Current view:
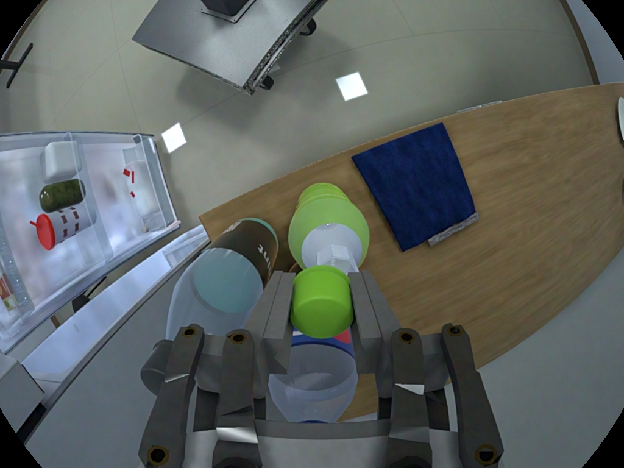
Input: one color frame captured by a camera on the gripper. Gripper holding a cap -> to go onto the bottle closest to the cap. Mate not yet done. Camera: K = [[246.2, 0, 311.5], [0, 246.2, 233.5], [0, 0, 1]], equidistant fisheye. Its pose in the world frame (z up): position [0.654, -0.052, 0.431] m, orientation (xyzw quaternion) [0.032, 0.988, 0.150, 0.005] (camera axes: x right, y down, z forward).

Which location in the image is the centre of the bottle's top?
[336, 276]
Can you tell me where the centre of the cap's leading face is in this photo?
[321, 290]
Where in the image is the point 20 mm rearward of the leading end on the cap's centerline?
[321, 316]
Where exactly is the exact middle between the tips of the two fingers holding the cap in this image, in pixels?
[321, 289]
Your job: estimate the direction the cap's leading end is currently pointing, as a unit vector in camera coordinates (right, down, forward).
[0.02, -0.43, 0.90]
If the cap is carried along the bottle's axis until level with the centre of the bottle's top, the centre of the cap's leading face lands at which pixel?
[320, 277]
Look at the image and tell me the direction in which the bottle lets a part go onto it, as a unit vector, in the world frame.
[0.00, 0.00, -1.00]
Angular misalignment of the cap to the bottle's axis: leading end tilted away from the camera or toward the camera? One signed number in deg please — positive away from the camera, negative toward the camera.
-8
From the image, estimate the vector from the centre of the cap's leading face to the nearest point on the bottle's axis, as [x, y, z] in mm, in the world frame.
[-9.6, -0.5, 0.0]
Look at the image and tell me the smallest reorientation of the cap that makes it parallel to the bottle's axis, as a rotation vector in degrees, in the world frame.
[8, -2, 0]
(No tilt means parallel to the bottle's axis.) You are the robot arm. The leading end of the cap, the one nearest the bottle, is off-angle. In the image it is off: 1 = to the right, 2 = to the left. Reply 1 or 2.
1
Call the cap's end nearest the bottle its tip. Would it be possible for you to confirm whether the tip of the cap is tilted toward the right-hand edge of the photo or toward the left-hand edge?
It is tilted toward the right-hand edge.
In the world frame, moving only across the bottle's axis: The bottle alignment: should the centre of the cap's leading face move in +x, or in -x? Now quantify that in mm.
-x, 10 mm
